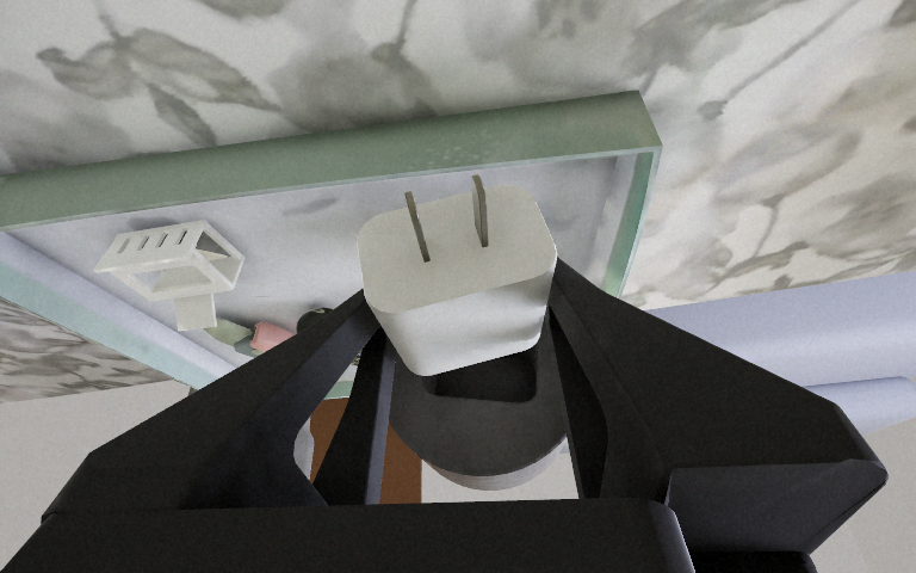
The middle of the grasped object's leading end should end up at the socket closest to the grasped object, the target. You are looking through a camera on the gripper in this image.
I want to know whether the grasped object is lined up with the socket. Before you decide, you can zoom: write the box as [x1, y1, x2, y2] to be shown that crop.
[270, 120, 630, 480]
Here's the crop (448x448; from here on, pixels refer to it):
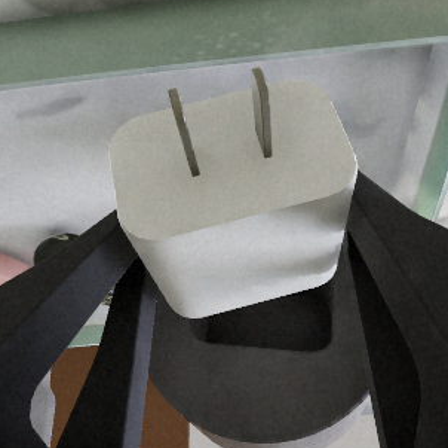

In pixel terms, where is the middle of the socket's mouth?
(262, 299)

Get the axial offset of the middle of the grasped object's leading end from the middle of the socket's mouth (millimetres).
30

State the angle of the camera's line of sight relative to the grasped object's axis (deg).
24

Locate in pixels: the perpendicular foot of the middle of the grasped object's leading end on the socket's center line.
(253, 255)

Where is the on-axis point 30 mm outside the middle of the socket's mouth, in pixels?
(253, 254)

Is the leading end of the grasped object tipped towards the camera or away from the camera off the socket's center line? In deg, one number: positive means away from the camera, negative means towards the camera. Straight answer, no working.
2

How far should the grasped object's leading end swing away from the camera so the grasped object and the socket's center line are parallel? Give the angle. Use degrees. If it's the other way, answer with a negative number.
-2

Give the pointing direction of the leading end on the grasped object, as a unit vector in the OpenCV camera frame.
[0.09, 0.48, 0.87]

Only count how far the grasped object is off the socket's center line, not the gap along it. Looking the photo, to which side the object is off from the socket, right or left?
Left

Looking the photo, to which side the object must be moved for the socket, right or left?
Right

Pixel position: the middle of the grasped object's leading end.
(245, 252)

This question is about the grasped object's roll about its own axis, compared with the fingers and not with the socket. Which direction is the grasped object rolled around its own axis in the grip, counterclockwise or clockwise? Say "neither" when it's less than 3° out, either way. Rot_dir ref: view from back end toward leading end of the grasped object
counterclockwise

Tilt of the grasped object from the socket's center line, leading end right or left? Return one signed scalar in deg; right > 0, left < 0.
-1

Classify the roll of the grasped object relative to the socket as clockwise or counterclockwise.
counterclockwise

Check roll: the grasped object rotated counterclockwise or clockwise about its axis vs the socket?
counterclockwise

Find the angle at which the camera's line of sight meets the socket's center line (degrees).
21

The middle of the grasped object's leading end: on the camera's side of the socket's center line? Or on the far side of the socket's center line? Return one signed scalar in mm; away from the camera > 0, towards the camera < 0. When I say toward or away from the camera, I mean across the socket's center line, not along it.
1

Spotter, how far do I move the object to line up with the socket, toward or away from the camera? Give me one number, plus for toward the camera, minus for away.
+1 mm

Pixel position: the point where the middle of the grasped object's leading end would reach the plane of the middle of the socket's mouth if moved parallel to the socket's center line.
(255, 297)
